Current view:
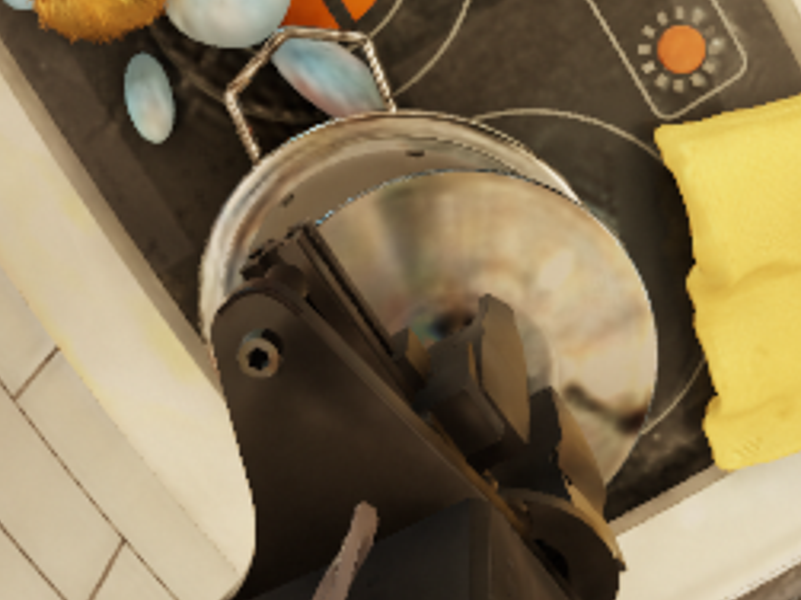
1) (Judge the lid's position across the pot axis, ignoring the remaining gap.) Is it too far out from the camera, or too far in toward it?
Too far in toward the camera, 8.2 mm.
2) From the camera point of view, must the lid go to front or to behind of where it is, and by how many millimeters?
To behind, 8.2 mm
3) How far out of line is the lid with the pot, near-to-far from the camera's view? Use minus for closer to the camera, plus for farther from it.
-8.2 mm
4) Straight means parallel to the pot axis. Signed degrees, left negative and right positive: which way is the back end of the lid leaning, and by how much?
+10°
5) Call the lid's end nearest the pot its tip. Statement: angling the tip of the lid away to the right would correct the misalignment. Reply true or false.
true
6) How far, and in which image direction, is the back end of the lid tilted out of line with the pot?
10° to the right
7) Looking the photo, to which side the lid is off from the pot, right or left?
Right
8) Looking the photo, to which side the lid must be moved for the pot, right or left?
Left
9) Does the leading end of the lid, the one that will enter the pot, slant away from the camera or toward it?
away
